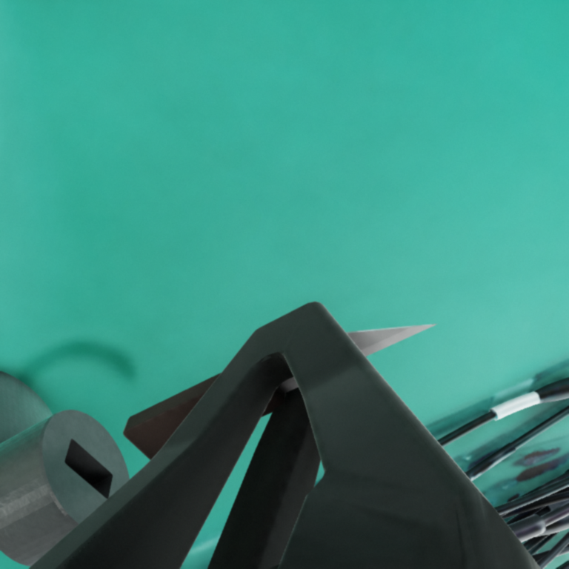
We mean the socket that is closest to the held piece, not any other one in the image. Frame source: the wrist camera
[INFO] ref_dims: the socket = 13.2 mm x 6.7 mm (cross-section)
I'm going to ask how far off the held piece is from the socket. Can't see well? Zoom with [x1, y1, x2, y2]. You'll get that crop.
[60, 360, 230, 530]
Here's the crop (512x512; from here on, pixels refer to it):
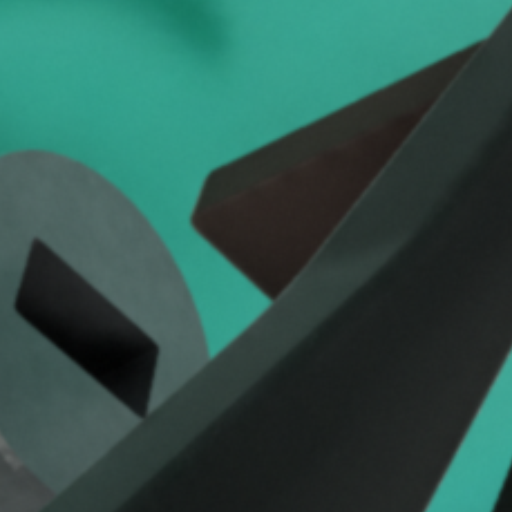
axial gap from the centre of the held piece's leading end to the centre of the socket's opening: 12.7 mm
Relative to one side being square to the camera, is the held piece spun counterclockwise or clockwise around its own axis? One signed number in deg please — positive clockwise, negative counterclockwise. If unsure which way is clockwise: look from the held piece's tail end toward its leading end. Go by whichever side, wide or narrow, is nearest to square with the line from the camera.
-35
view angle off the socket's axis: 56 degrees
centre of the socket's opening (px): (89, 328)
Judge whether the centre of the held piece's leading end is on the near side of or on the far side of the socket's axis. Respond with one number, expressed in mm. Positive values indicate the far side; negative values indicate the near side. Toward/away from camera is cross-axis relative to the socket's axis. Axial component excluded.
-0.3
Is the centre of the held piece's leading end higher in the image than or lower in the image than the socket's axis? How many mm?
higher, 0.1 mm
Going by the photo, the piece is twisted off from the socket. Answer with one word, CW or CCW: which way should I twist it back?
CCW
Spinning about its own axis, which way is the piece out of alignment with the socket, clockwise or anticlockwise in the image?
It's out clockwise.
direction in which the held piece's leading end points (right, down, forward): [-0.83, 0.43, 0.36]
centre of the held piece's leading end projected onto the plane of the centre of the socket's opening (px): (86, 328)
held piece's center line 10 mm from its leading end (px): (352, 195)
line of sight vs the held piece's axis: 52 degrees
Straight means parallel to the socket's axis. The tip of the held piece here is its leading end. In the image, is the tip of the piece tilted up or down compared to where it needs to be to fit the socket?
up
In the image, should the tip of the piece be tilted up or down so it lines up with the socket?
down
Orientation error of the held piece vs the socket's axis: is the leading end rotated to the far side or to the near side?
far side
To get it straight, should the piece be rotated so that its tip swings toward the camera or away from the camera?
Toward the camera
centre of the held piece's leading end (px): (237, 249)
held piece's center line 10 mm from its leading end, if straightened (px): (360, 184)
